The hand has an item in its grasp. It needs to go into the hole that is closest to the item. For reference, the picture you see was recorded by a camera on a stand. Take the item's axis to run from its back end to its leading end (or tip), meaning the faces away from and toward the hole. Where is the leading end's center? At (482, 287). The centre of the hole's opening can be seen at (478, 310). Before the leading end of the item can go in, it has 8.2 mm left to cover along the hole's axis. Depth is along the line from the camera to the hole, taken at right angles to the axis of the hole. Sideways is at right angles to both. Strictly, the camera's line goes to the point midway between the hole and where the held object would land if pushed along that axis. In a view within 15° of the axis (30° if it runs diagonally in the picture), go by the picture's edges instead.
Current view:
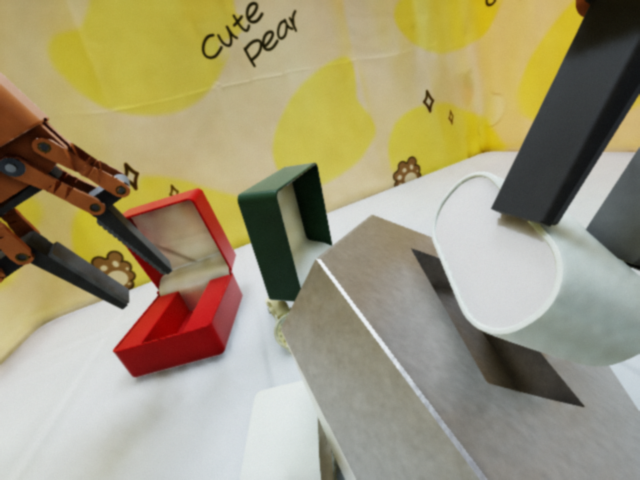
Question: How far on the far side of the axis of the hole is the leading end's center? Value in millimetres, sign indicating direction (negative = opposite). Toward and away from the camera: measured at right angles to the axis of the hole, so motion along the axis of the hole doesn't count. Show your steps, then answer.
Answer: Leading end at (482, 287), hole at (478, 310)
Gap along the axis ≈ 8.2 mm
Pushed straight in, it lands at (470, 299)
Its miss has a component of 3.1 px farther from the camera
Scale that way ≈ 0.85 px/mm
Offset = 3.1 / 0.85 = 3.6 mm
Answer: 3.6
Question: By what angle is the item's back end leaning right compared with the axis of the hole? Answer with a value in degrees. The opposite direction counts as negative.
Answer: 7
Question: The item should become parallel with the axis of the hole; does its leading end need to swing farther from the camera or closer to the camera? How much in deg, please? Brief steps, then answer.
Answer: If it were straight, the item would be seen about 71° from end-on
It's seen about 66° from end-on
Its back end leans 71 - 66 = 5° closer to the camera, so its leading end points farther from the camera
Answer: closer, 5°
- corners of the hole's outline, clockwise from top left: (410, 247), (473, 270), (586, 408), (487, 383)
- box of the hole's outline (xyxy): [410, 247, 586, 408]
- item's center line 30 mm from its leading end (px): (540, 240)
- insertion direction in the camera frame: [-0.39, 0.79, 0.47]
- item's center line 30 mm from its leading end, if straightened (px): (532, 232)
